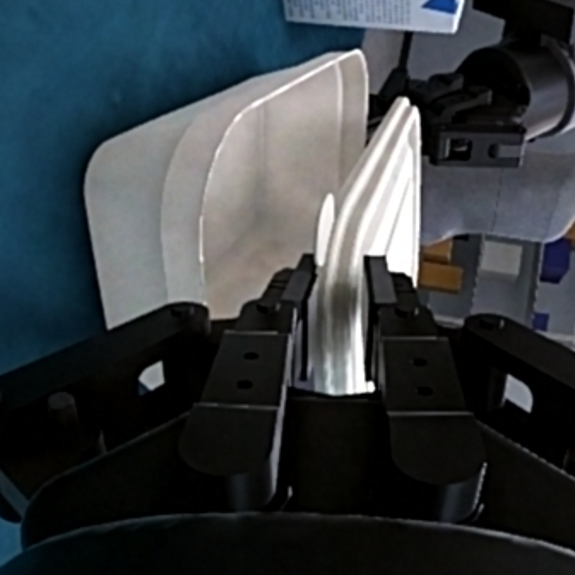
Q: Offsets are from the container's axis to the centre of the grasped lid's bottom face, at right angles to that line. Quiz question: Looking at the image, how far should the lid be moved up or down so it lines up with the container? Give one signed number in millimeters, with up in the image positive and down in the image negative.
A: +17.8 mm

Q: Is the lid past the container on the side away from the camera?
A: Yes

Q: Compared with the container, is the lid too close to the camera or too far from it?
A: Too far

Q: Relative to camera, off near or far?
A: Far

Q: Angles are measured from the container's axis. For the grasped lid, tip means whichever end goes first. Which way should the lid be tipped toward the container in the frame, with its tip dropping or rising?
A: rising

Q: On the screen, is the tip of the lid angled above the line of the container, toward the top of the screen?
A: No
